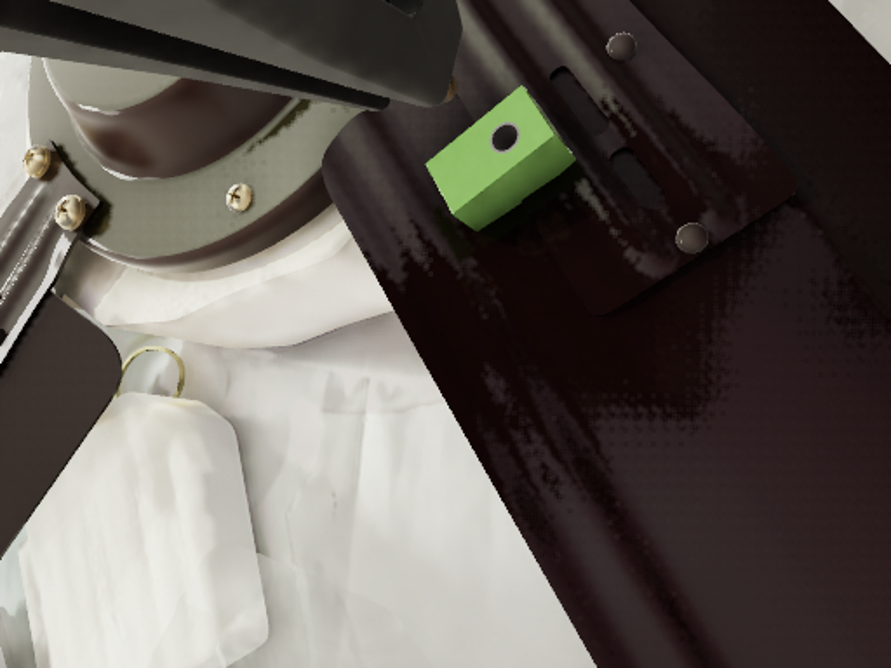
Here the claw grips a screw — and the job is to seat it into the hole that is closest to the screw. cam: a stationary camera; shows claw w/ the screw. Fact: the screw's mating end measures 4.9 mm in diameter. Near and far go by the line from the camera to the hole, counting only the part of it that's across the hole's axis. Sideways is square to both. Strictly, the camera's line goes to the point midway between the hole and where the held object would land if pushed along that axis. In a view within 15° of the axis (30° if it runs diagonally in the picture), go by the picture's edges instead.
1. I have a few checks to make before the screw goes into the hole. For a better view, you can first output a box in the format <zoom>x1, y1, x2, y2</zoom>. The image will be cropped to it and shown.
<zoom>370, 10, 550, 190</zoom>
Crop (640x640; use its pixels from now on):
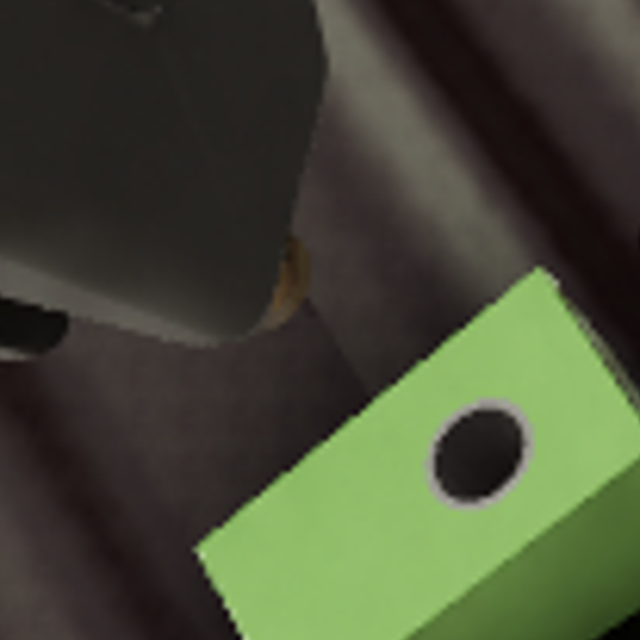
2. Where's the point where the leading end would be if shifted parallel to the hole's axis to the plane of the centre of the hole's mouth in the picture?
[471, 482]
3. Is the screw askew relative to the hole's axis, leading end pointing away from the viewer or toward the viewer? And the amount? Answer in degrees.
Can't tell exactly from this view: somewhere between 22.0° toward and 7.0° away. I'd look again from closer, or from another side.
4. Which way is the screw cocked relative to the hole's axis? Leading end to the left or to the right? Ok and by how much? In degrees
Hard to tell from this view: probably between 12.0° left and 16.0° right. I'd look again from closer, or from another side.
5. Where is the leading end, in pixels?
[272, 286]
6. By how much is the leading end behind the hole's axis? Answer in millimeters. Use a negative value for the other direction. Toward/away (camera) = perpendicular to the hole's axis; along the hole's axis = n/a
-0.9
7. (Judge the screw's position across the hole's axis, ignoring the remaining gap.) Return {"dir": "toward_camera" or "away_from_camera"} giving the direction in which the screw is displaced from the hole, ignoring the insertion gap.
{"dir": "toward_camera"}
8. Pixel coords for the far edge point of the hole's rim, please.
[449, 425]
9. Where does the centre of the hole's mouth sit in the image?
[478, 454]
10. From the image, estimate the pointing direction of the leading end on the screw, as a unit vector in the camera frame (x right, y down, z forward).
[0.52, 0.11, 0.85]
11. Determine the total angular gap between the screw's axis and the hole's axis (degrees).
4.5°
